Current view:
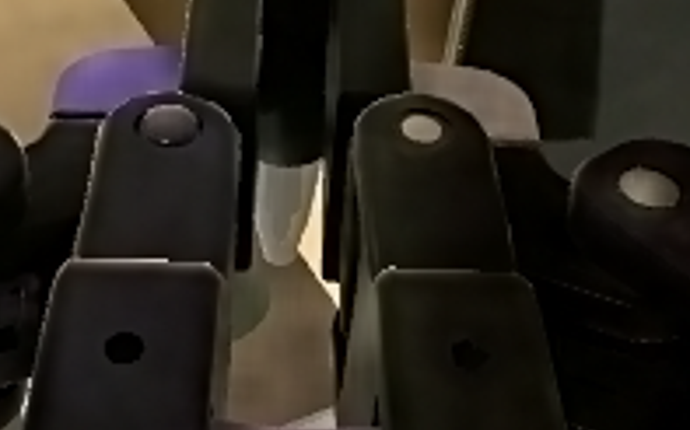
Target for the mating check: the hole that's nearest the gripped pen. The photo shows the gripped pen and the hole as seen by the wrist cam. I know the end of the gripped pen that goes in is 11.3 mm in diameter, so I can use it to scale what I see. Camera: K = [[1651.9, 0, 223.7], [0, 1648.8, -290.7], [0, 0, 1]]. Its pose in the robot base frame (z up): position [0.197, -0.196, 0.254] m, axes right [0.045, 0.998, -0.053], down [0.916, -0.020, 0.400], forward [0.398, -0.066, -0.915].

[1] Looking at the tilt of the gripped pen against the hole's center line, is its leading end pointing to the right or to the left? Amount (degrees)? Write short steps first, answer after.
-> Leading end at (279, 255)
20 mm back along its center line: (286, 117)
If it were straight, that would be at (274, 118)
The difference has a component of 11.6 px to the right
At about 8.72 px/mm, that's 11.6 / 8.72 = 1.3 mm
Its rear end leans asin(1.3 / 20) = 4° that way, so its leading end points to the left
So: Left, 4°
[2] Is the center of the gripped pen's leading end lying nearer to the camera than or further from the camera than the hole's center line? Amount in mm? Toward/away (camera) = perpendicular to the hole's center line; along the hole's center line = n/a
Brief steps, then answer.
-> Leading end at (279, 255), hole at (205, 297)
Gap along the axis ≈ 8.7 mm
Pushed straight in, it lands at (281, 311)
Its miss has a component of 17.0 px nearer to the camera
Scale that way ≈ 5.95 px/mm
Offset = 17.0 / 5.95 = 2.9 mm
So: Nearer, 2.9 mm
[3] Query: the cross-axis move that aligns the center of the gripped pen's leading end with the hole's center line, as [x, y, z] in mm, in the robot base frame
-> [0.0, -9.4, -2.2]
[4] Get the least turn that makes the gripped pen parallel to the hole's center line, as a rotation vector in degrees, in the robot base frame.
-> [0, 1, 4]
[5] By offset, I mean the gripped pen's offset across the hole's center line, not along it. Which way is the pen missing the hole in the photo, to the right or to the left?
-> It's missing it to the right.
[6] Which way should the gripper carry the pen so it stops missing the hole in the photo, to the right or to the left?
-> It should carry it to the left.
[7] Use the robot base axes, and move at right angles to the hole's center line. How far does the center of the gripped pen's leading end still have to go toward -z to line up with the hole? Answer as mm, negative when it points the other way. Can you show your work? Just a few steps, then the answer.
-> Move to the right ≈ -9.2 mm, along [0.01, 1.00, -0.08]
Move further from the camera ≈ 2.9 mm, along [0.00, -0.08, -1.00]
z: -9.2 × -0.08 + 2.9 × -1.0 = -2.2 mm
So: 2.2
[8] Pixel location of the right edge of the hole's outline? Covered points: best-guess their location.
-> (270, 294)
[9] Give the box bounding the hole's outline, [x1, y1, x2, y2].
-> [139, 251, 270, 347]
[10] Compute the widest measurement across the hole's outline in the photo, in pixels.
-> 132 px
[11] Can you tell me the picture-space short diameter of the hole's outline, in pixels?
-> 95 px
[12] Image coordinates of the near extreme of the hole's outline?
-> (205, 347)
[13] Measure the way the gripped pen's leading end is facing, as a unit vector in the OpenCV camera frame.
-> [-0.03, 0.92, 0.39]
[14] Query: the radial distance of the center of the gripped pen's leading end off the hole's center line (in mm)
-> 9.7 mm
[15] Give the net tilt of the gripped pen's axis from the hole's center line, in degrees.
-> 4°
